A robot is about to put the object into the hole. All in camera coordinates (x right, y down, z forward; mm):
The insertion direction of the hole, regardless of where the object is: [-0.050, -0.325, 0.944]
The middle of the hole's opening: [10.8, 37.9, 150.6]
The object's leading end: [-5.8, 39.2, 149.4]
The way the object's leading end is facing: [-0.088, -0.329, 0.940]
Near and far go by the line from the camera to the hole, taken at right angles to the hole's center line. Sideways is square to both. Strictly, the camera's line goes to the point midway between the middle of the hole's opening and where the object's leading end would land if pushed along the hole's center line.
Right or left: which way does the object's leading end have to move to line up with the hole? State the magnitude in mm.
right, 16.7 mm
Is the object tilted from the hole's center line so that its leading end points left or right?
left
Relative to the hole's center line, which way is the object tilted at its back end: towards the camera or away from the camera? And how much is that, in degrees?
away, 1 degree
